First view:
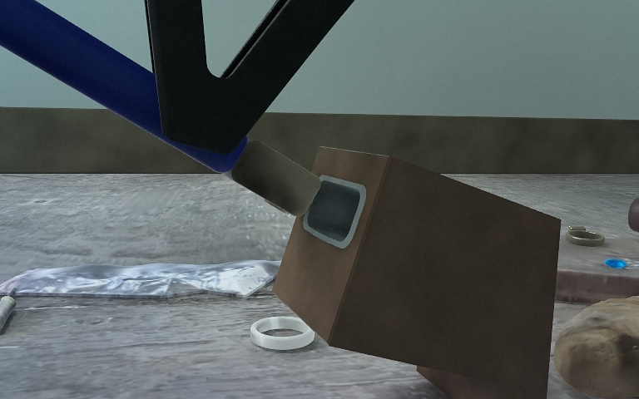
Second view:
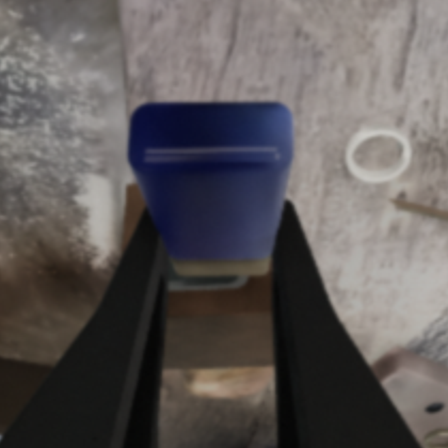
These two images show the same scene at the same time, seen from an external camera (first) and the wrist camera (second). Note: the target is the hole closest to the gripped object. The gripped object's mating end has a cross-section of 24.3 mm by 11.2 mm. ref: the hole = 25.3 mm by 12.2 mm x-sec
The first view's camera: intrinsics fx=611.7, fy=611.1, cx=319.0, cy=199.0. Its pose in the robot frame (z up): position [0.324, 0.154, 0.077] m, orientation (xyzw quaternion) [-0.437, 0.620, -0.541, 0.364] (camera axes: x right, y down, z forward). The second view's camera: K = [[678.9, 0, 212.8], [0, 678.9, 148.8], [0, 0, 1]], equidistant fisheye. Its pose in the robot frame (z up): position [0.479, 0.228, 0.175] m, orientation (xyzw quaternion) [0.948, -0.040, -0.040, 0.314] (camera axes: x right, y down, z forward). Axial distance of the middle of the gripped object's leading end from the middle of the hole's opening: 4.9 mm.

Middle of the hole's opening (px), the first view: [331, 209]
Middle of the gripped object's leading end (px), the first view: [301, 196]
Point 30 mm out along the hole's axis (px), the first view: [208, 170]
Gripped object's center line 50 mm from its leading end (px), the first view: [111, 82]
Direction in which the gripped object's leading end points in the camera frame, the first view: [0.82, 0.50, 0.29]
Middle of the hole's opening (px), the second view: [191, 264]
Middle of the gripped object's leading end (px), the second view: [222, 256]
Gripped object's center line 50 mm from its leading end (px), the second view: [220, 193]
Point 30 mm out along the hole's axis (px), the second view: [172, 207]
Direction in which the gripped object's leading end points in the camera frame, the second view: [0.02, 0.38, 0.93]
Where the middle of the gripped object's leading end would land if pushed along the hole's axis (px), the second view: [224, 264]
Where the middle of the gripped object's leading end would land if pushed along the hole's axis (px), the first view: [318, 202]
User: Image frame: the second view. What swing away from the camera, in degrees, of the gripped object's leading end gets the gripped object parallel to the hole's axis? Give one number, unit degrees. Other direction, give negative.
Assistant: -13
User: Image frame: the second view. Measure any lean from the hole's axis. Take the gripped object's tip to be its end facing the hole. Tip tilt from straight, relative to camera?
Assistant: 13° away from the camera.
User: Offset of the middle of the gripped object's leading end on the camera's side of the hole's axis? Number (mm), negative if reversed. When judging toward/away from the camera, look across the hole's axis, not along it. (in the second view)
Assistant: 3
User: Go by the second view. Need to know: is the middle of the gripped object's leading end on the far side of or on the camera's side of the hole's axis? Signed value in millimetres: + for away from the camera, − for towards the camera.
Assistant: -3
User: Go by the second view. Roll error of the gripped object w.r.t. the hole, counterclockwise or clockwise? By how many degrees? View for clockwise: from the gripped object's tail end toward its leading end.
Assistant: Clockwise, 1 deg
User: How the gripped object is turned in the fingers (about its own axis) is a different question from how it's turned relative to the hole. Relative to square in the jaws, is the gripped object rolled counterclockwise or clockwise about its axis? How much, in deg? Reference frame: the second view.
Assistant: Counterclockwise, 1 deg
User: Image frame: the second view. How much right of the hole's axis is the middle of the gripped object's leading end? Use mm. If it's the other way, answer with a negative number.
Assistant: 8
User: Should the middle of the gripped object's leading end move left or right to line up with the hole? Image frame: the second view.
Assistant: Left
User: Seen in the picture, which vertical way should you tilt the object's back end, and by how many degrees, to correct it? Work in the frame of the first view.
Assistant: Down, 13°
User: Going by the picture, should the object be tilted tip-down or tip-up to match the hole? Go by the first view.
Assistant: tip-up
